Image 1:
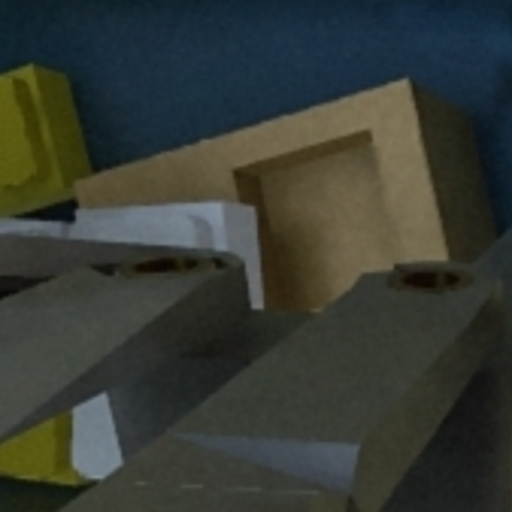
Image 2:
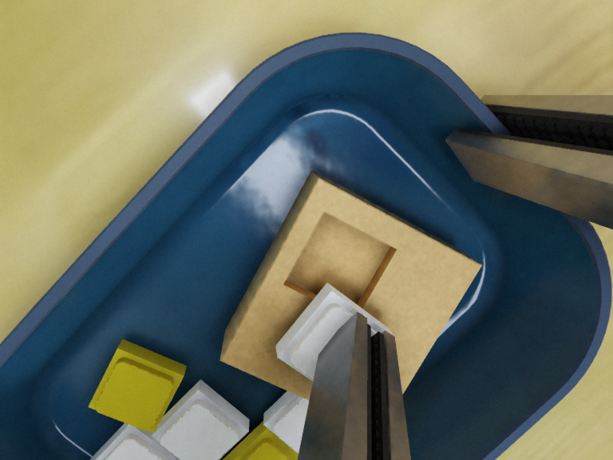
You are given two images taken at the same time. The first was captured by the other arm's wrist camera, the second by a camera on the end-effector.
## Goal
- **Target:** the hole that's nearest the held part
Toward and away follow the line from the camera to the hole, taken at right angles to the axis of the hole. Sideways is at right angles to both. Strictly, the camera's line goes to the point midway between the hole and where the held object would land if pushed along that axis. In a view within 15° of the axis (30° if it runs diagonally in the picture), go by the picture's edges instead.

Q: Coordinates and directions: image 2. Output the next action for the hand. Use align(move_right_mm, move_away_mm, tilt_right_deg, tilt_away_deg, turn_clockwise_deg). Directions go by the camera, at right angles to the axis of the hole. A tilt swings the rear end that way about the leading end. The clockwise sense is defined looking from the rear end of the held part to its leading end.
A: align(12.6, -21.4, -2, -1, -10)
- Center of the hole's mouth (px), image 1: (317, 227)
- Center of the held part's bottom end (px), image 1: (192, 289)
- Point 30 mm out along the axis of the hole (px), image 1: (209, 208)
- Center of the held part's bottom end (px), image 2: (332, 337)
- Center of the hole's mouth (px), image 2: (340, 267)
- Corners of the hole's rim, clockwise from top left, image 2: (323, 210), (397, 249), (355, 320), (283, 284)
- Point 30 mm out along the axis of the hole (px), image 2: (353, 292)
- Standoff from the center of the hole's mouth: 10 mm
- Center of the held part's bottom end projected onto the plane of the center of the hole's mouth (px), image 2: (329, 326)
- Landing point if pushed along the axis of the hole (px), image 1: (229, 290)
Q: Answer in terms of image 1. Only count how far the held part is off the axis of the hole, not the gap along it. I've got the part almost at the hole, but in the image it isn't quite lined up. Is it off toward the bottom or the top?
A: bottom
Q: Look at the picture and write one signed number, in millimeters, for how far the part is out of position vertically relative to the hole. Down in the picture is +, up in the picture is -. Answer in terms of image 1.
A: +15 mm
